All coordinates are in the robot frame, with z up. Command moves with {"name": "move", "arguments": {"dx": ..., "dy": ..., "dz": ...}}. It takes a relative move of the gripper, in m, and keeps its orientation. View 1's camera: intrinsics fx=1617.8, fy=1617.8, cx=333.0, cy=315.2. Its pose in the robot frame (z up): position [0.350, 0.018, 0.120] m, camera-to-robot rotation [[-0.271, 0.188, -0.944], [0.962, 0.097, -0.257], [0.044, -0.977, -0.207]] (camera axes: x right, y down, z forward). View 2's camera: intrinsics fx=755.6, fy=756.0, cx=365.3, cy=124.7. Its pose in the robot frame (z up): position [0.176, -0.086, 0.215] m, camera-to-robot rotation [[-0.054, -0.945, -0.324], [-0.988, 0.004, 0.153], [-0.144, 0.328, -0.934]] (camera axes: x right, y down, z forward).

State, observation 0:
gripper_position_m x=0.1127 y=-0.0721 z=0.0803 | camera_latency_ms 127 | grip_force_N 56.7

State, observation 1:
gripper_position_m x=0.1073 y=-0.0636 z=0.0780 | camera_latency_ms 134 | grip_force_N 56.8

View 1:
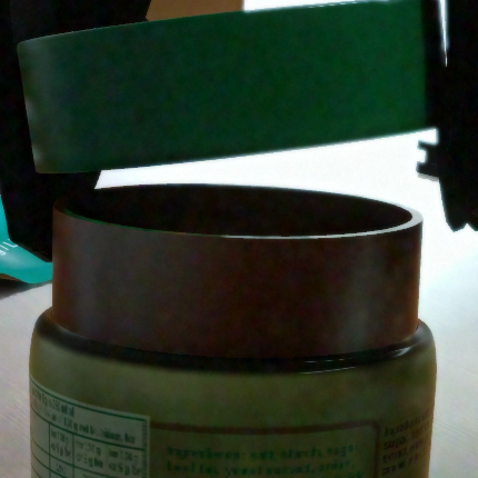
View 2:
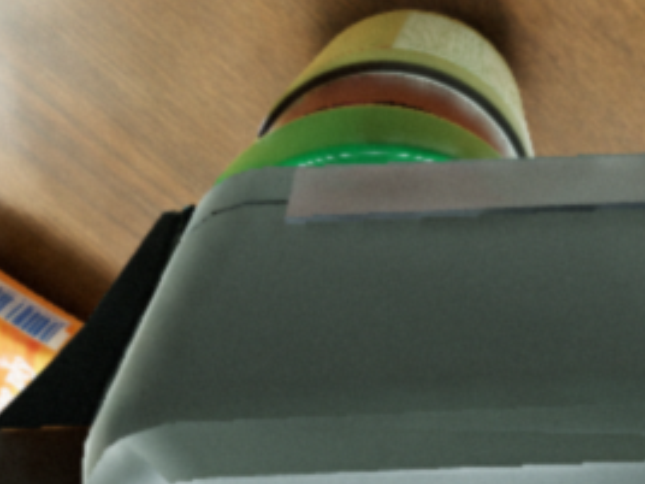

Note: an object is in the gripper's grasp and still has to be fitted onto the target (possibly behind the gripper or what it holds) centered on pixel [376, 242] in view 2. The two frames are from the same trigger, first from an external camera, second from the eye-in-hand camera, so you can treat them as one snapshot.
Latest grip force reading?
56.8 N
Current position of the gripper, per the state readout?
x=0.1073 y=-0.0636 z=0.0780
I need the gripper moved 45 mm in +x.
{"name": "move", "arguments": {"dx": 0.0450, "dy": 0.0000, "dz": 0.0000}}
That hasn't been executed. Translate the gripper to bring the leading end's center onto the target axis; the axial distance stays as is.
{"name": "move", "arguments": {"dx": 0.0013, "dy": -0.0001, "dz": 0.0000}}
